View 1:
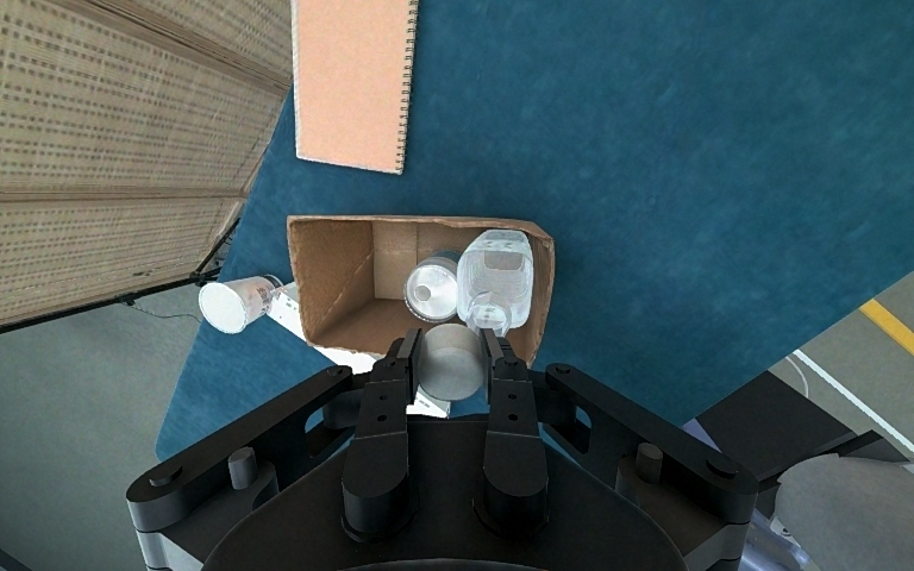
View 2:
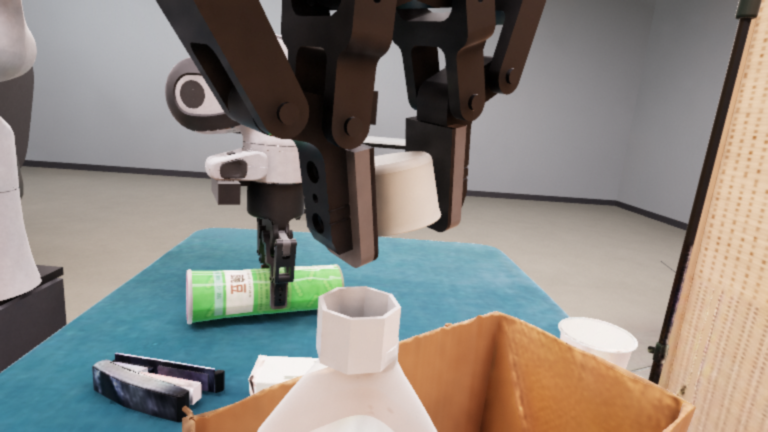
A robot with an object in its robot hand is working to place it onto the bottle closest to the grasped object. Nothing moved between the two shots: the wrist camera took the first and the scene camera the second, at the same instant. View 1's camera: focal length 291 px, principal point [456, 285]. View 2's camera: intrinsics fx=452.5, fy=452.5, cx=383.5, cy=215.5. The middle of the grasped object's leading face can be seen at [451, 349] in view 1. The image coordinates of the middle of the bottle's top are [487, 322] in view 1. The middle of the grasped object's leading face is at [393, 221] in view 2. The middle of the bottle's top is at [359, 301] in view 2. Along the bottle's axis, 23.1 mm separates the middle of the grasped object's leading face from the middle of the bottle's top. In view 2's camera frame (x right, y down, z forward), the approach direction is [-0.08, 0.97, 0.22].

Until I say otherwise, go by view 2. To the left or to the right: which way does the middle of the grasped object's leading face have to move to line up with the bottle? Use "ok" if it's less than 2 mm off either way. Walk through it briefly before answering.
Leading end at [393, 221], bottle at [359, 301]
Gap along the axis ≈ 23.1 mm
Pushed straight on, it lands at [387, 285]
Its miss has a component of 26.9 px to the right
Scale that way ≈ 3.0 px/mm
Offset = 26.9 / 3.0 = 9.0 mm
Answer: left
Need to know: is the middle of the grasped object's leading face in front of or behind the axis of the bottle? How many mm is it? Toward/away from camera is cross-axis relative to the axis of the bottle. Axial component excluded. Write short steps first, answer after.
View 2: leading end at [393, 221], bottle at [359, 301]
View 1: leading end at [451, 349], bottle at [487, 322]
Let g be the gap along the axis, d the offset away from view 2's camera, and s the offset to the right in view 2
s ≈ 9.0 mm
In view 2 it looks 27.1 mm out along the axis: 0.92 g + 0.4 d - 0.01 s = 27.1
In view 1 it looks 18.0 mm out along the axis: 0.43 g + 0.79 d - 0.44 s = 18.0
Solving: g = 22.9 mm, d = 15.3 mm
Answer: behind, 15.3 mm
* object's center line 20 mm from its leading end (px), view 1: [450, 376]
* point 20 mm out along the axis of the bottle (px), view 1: [483, 339]
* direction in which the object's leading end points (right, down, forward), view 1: [-0.01, -0.43, 0.90]
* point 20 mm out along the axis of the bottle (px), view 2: [364, 240]
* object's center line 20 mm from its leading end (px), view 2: [383, 163]
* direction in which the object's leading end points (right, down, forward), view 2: [0.16, 0.96, 0.24]
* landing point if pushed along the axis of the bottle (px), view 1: [459, 329]
